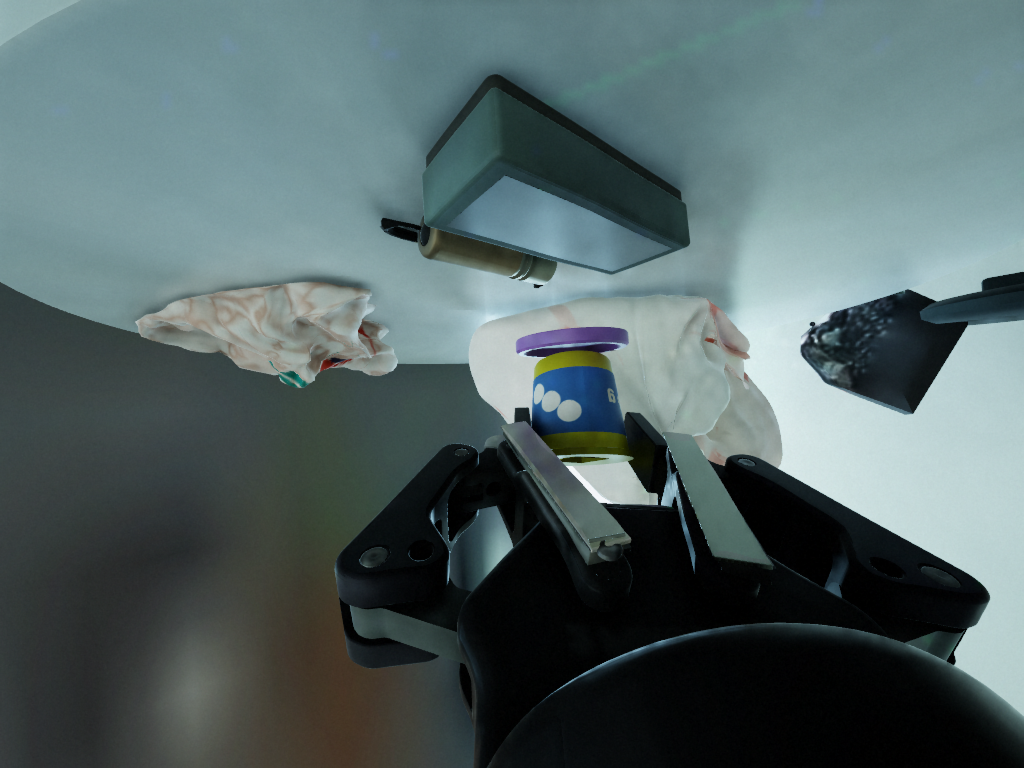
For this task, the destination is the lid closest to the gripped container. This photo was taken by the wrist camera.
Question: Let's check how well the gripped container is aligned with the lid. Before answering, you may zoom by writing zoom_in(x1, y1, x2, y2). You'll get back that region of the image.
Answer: zoom_in(460, 330, 620, 490)
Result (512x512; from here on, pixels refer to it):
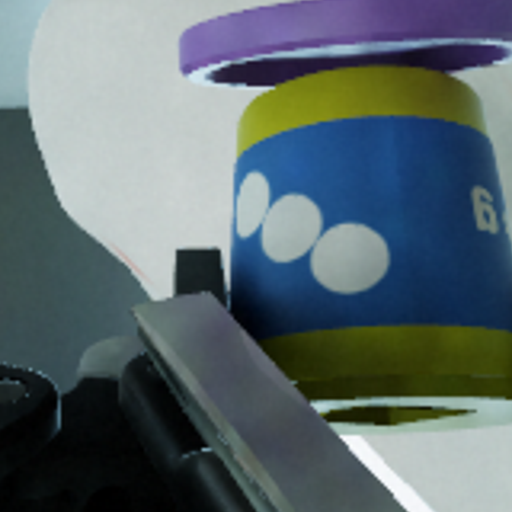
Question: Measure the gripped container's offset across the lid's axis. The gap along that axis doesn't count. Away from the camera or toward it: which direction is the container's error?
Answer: Away from the camera.
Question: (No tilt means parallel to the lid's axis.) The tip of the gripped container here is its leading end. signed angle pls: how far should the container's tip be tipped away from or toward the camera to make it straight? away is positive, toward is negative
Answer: -18°
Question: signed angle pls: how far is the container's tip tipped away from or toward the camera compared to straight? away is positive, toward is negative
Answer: +18°
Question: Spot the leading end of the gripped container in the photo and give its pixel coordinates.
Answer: (357, 114)
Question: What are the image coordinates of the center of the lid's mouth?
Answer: (354, 66)
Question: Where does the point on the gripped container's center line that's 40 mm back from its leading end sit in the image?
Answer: (376, 369)
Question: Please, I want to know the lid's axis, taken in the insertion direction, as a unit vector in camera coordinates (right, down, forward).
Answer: [-0.05, -1.00, 0.03]
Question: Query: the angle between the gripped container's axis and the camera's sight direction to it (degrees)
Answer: 68 deg
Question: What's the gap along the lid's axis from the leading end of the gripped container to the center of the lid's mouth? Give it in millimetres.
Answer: 6.0 mm
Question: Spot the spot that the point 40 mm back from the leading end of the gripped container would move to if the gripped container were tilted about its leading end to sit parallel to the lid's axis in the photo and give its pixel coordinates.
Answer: (372, 368)
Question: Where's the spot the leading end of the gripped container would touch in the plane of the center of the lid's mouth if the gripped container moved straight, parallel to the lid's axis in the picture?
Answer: (355, 76)
